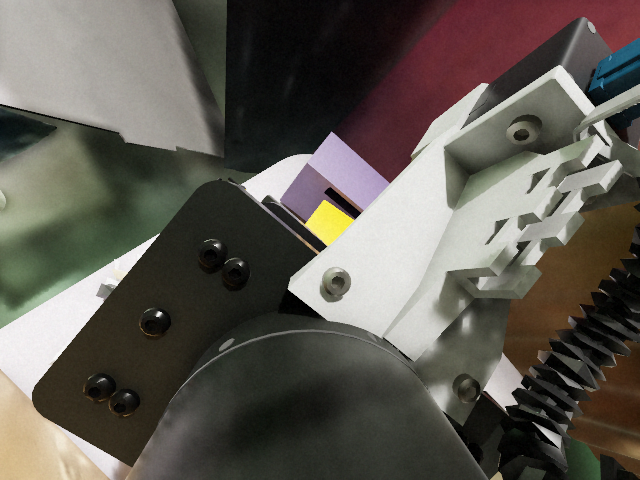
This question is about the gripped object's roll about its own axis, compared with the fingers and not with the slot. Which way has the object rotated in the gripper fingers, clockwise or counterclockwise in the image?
Counterclockwise

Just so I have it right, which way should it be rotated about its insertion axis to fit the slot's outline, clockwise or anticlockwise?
Clockwise

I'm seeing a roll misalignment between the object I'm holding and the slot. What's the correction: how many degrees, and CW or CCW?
12° CW

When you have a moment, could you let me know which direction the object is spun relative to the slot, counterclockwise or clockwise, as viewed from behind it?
Counterclockwise

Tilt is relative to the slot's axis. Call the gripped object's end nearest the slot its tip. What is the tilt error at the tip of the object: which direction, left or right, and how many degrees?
Right, 3°
